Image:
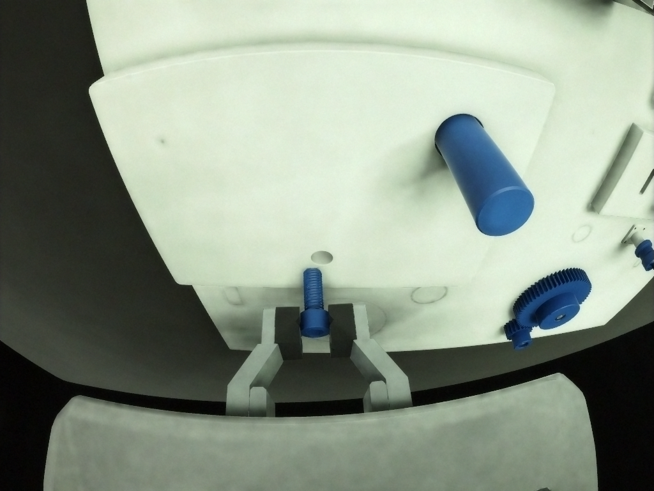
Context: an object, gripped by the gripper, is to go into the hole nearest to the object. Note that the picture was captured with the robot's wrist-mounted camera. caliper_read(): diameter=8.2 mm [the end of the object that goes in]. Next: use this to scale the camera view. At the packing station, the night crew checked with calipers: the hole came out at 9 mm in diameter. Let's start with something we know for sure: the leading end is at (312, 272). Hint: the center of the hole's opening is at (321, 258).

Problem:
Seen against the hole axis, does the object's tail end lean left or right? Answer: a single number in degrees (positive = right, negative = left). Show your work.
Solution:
Leading end at (312, 272)
20 mm back along its center line: (314, 314)
If it were straight, that would be at (311, 312)
The difference has a component of 3.8 px right
At about 2.45 px/mm, that's 3.8 / 2.45 = 1.6 mm
Its tail end leans asin(1.6 / 20) = 5° that way, so its leading end points left
Answer: 5
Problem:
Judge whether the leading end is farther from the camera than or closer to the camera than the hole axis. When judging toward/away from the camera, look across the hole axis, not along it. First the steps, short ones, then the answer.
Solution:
Leading end at (312, 272), hole at (321, 258)
Gap along the axis ≈ 1.1 mm
Pushed straight in, it lands at (312, 270)
Its miss has a component of 12.6 px farther from the camera
Scale that way ≈ 1.44 px/mm
Offset = 12.6 / 1.44 = 8.8 mm
Answer: Farther
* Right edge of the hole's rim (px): (332, 258)
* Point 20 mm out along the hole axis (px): (321, 298)
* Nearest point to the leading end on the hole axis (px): (321, 260)
